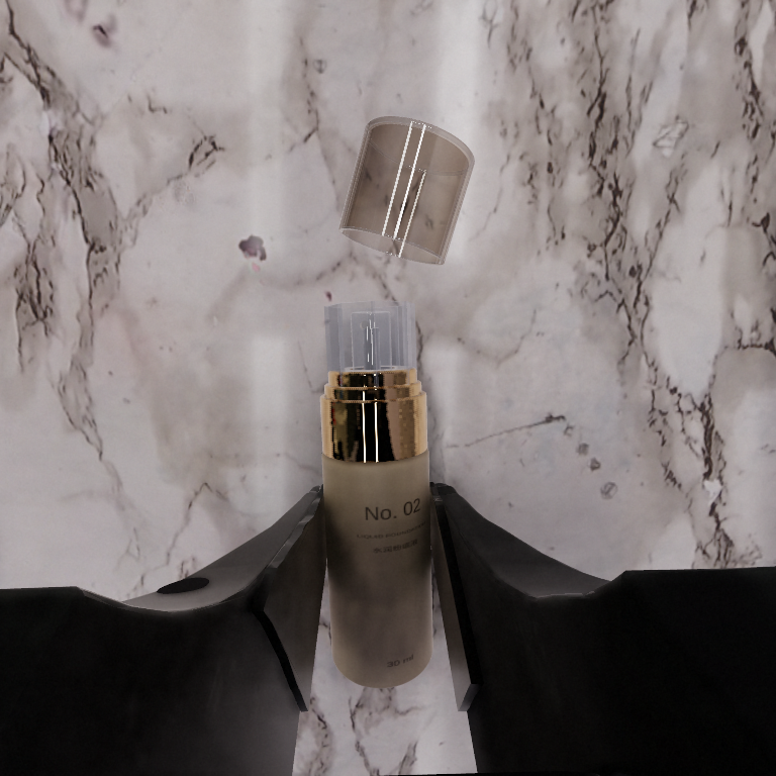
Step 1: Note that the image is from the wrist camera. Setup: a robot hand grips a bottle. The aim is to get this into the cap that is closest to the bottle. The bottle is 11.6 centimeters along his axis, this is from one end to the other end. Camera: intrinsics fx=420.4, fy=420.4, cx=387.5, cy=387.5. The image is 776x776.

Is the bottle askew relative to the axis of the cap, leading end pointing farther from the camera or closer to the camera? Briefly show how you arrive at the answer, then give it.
If it were straight, the bottle would be seen about 90° from end-on
It's seen about 85° from end-on
Its tail end leans 90 - 85 = 5° closer to the camera, so its leading end points farther from the camera
Answer: Farther

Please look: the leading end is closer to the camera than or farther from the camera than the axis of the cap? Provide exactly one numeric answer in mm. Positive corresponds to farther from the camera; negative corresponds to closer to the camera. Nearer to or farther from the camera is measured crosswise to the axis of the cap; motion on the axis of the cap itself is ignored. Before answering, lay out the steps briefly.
Leading end at (369, 304), cap at (391, 248)
Gap along the axis ≈ 18.0 mm
Pushed straight in, it lands at (386, 246)
Its miss has a component of 0.0 px closer to the camera
Scale that way ≈ 0.49 px/mm
Offset = 0.0 / 0.49 = 0.0 mm
Answer: 0.0

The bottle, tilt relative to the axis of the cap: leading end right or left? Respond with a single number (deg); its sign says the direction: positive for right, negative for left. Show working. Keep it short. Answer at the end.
Leading end at (369, 304)
50 mm back along its center line: (375, 462)
If it were straight, that would be at (328, 453)
The difference has a component of 47.4 px right
At about 3.07 px/mm, that's 47.4 / 3.07 = 15.4 mm
Its tail end leans asin(15.4 / 50) = 18° that way, so its leading end points left
Answer: -18
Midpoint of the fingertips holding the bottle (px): (376, 482)
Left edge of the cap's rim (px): (341, 232)
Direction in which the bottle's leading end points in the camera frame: [-0.03, -0.99, -0.11]
